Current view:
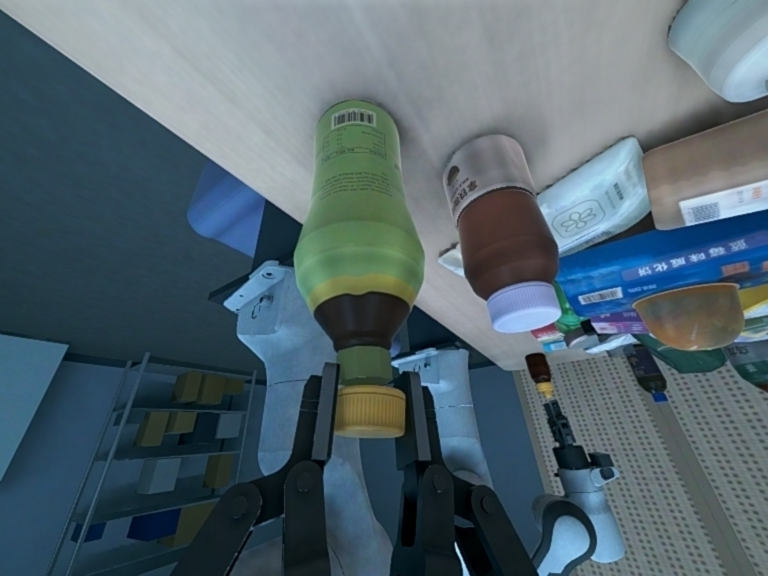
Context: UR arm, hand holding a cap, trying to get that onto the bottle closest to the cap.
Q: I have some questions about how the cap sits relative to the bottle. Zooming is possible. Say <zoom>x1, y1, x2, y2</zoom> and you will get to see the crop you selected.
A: <zoom>320, 350, 430, 460</zoom>
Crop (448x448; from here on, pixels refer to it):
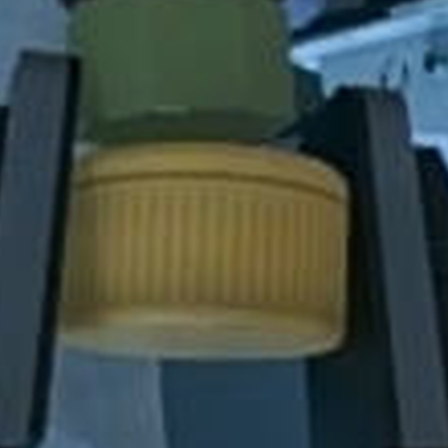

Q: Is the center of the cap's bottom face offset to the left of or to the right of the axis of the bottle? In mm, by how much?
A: Right, 2.5 mm

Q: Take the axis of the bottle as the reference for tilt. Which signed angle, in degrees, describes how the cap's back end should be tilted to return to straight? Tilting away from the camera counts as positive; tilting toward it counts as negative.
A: +5.3°

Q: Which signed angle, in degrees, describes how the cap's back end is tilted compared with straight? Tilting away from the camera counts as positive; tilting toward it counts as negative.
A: -5.3°

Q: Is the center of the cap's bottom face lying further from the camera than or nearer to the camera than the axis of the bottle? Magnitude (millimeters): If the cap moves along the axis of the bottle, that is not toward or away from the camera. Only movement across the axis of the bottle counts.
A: Hard to tell from this view: probably between 5.0 mm nearer and 6.0 mm further. I'd look again from closer, or from another side.

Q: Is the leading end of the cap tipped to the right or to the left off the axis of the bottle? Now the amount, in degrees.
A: Right, 4.7 deg
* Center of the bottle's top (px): [178, 131]
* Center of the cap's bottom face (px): [202, 177]
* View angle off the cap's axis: 76.8 deg
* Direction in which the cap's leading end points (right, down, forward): [0.02, -0.83, 0.56]
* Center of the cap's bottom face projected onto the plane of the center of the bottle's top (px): [201, 129]
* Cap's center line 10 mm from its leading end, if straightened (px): [206, 277]
